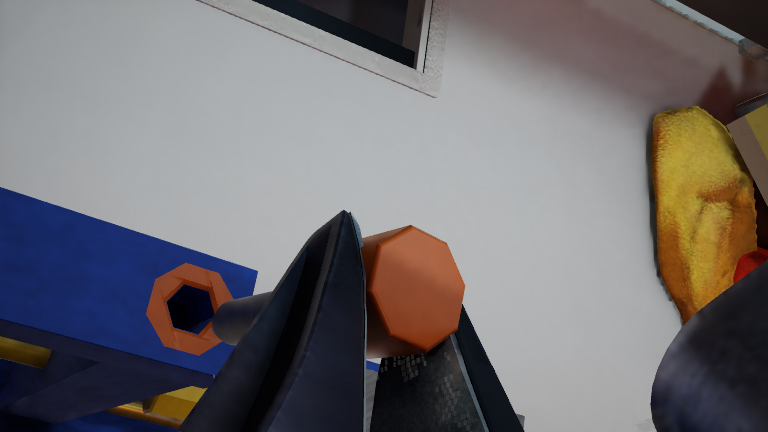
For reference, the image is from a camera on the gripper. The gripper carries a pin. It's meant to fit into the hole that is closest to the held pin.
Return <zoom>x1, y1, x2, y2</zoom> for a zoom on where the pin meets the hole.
<zoom>110, 210, 330, 430</zoom>
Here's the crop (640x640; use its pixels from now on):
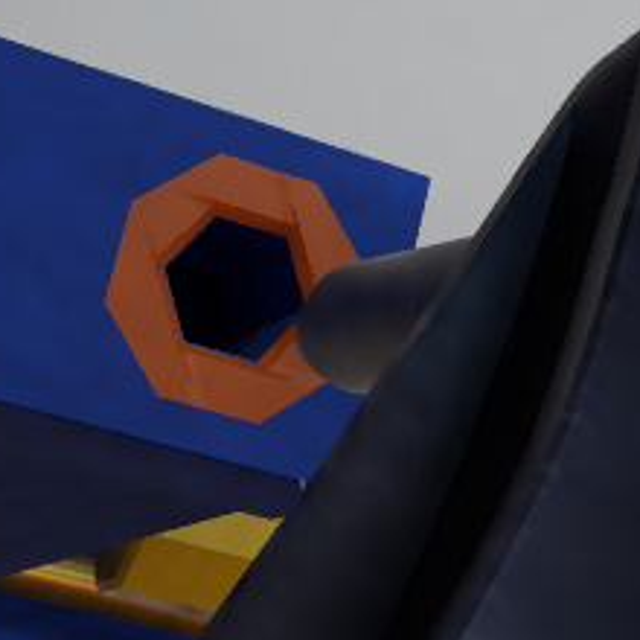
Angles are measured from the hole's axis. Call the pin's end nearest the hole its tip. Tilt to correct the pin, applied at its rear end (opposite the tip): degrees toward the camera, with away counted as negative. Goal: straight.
5.1°
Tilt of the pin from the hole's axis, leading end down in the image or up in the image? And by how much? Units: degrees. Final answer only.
up, 5.8 degrees
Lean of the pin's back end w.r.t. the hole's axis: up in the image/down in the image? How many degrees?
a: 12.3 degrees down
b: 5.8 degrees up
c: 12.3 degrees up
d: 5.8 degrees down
d
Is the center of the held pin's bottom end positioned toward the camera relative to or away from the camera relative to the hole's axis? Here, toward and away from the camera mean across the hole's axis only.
toward
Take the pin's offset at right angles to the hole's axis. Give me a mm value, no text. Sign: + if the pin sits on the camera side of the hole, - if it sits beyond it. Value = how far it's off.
4.7
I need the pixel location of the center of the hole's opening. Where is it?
(239, 287)
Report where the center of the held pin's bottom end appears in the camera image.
(330, 333)
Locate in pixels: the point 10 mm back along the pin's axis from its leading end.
(393, 322)
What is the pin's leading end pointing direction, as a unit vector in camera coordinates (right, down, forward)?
[-0.61, 0.18, 0.77]
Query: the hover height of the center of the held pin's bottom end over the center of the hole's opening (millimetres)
26.1 mm
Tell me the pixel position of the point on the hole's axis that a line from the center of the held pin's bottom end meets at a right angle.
(348, 234)
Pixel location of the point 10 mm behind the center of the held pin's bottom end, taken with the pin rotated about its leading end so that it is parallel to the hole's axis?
(378, 314)
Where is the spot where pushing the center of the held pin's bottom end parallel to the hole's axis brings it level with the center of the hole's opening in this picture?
(222, 378)
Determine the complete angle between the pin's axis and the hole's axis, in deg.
7.8 degrees
